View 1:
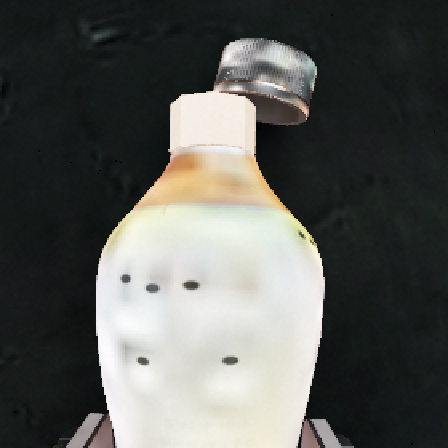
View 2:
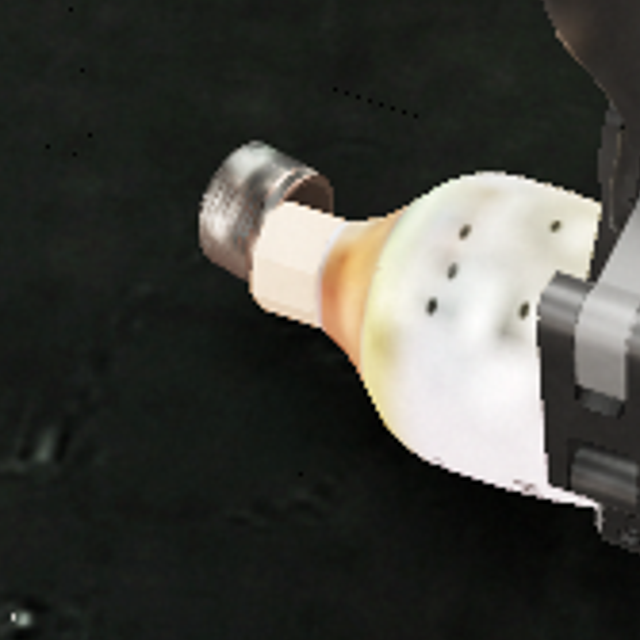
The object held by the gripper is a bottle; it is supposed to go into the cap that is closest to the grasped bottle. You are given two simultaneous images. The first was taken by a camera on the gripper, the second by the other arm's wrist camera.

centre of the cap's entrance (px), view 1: [259, 108]
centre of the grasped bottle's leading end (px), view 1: [213, 104]
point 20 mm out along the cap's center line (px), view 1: [246, 165]
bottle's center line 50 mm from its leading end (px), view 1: [209, 266]
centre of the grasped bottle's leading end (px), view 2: [274, 255]
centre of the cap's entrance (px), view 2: [297, 235]
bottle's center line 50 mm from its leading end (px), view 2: [466, 320]
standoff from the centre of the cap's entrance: 5 mm
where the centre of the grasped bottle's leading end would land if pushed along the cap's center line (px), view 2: [258, 246]
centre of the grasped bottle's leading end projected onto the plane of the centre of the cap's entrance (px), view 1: [216, 90]

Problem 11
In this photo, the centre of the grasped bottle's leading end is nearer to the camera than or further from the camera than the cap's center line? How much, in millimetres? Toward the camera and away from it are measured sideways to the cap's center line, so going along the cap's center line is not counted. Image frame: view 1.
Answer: nearer, 8 mm

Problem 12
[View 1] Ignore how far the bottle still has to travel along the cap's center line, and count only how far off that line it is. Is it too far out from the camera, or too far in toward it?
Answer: Too far in toward the camera, 8 mm.

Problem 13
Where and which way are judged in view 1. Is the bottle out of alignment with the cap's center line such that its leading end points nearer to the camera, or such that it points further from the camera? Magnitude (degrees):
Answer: further, 1°

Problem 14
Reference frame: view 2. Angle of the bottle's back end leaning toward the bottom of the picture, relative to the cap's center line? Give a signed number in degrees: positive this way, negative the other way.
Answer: -10

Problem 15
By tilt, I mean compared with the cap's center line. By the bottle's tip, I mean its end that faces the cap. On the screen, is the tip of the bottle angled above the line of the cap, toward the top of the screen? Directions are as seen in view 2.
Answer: No

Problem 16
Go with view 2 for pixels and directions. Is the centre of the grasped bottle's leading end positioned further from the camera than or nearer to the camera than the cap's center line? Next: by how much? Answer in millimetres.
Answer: nearer, 15 mm

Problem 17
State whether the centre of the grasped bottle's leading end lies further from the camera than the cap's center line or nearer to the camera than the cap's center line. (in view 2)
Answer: nearer
